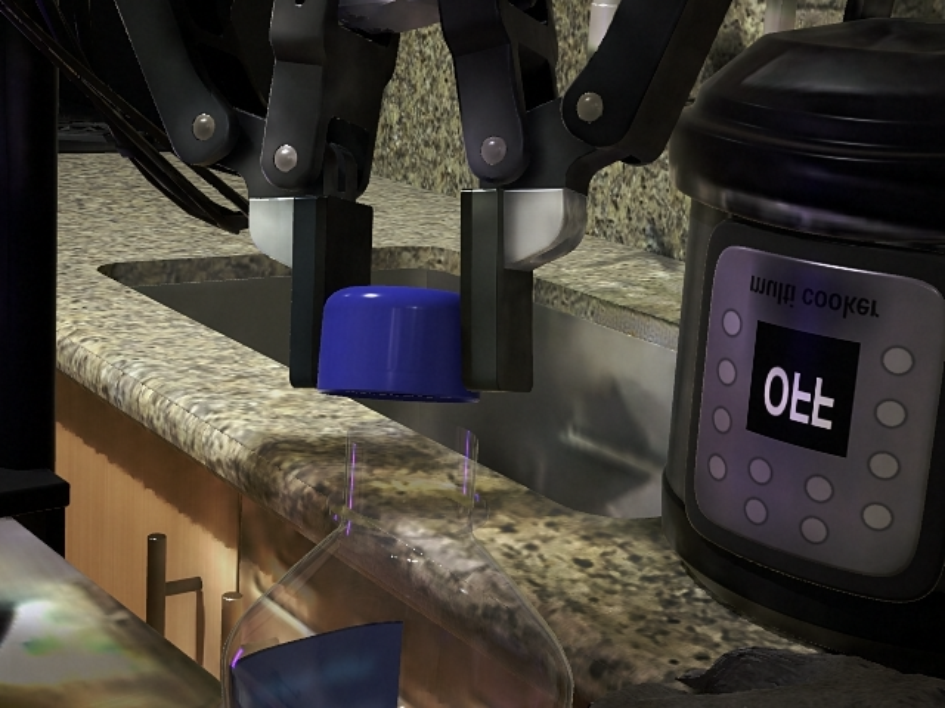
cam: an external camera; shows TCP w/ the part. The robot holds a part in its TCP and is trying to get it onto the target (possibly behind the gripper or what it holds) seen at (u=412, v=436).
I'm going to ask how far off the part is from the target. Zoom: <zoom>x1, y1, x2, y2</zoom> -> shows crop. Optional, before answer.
<zoom>220, 290, 540, 610</zoom>
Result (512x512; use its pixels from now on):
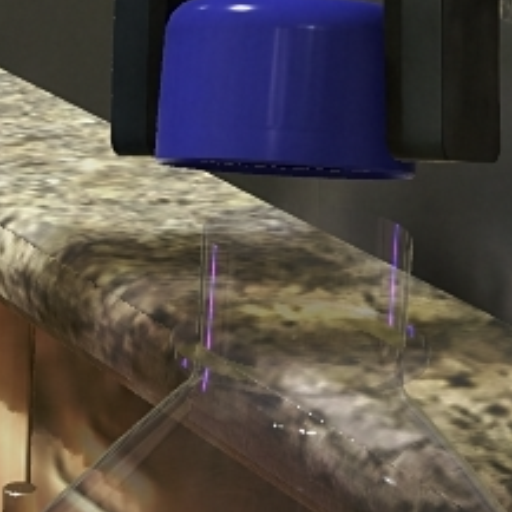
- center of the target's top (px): (307,233)
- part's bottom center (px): (285,170)
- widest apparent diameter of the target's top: 210 px
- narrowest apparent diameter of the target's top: 62 px
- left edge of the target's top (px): (201,227)
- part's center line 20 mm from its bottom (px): (294,5)
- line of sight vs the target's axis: 72.9°
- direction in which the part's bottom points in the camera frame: [-0.05, 1.00, -0.07]
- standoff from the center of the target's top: 7.6 mm
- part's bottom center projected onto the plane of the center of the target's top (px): (281,231)
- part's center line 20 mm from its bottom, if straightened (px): (294,7)

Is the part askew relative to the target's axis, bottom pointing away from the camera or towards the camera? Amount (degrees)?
towards, 18.4°

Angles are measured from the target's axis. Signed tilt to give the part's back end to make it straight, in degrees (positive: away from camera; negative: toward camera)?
-18.4°

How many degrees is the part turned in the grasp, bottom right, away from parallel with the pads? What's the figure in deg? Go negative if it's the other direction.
-1.0
